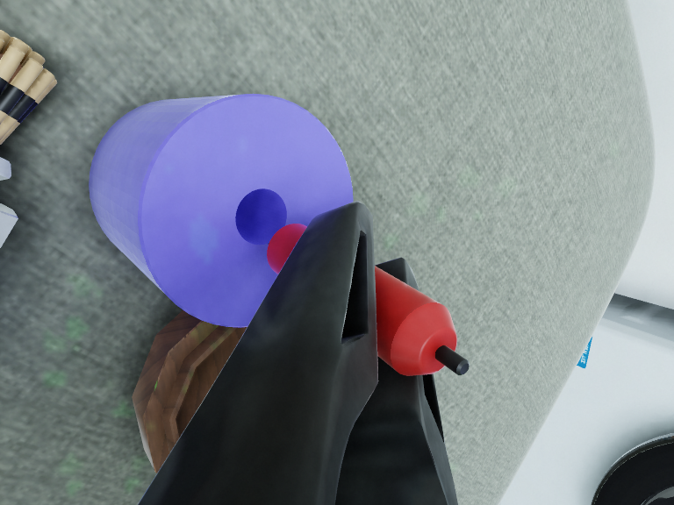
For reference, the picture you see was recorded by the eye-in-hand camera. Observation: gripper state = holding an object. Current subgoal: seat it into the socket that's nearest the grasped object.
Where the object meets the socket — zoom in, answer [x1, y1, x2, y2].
[230, 130, 490, 390]
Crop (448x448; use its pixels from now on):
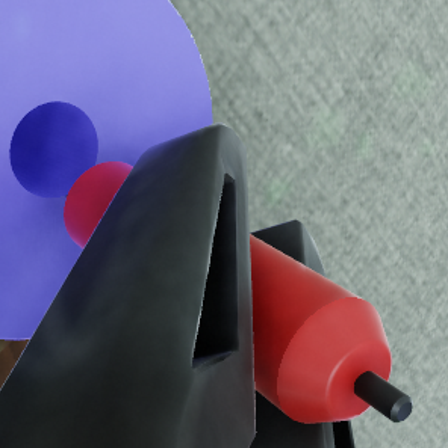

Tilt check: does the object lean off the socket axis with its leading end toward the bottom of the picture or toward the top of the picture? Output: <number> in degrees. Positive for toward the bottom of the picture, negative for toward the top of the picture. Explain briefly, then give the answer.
Leading end at (106, 206)
30 mm back along its center line: (287, 331)
If it were straight, that would be at (306, 293)
The difference has a component of 41.4 px toward the bottom of the picture
At about 13.08 px/mm, that's 41.4 / 13.08 = 3.2 mm
Its tail end leans asin(3.2 / 30) = 6° that way, so its leading end points toward the top of the picture
Answer: -6

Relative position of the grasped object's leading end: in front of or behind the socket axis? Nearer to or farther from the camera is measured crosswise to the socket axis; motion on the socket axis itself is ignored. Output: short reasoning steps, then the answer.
Leading end at (106, 206), socket at (55, 150)
Gap along the axis ≈ 8.7 mm
Pushed straight in, it lands at (67, 189)
Its miss has a component of 25.6 px away from the viewer
Scale that way ≈ 7.86 px/mm
Offset = 25.6 / 7.86 = 3.3 mm
Answer: behind

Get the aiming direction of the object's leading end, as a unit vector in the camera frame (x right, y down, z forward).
[-0.54, -0.32, 0.78]
